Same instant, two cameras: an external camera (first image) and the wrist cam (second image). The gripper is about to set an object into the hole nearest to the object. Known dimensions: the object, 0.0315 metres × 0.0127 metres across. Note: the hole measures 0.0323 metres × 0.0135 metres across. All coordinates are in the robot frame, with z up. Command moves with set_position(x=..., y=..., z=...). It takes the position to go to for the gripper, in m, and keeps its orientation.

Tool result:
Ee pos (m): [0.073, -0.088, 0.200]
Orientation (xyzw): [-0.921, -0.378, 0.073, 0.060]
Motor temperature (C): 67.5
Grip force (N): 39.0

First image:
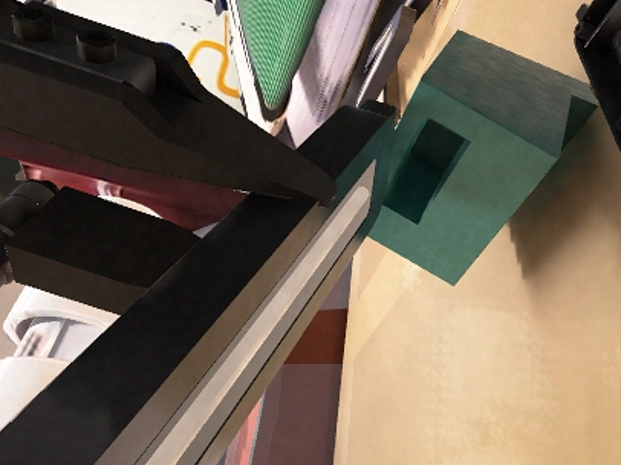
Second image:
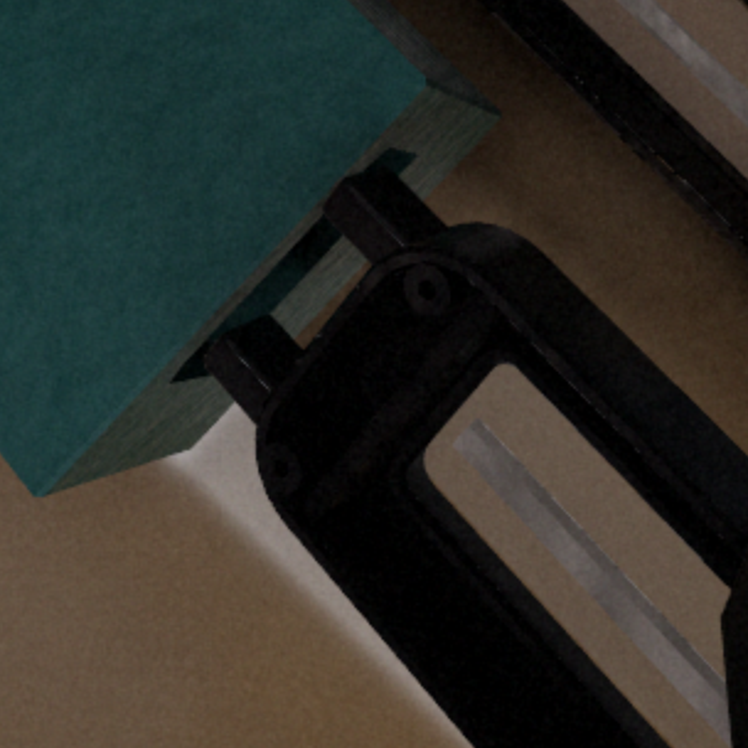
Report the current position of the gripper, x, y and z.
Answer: [0.073, -0.088, 0.200]
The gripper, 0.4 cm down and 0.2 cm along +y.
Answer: set_position(x=0.073, y=-0.086, z=0.196)
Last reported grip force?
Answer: 39.0 N
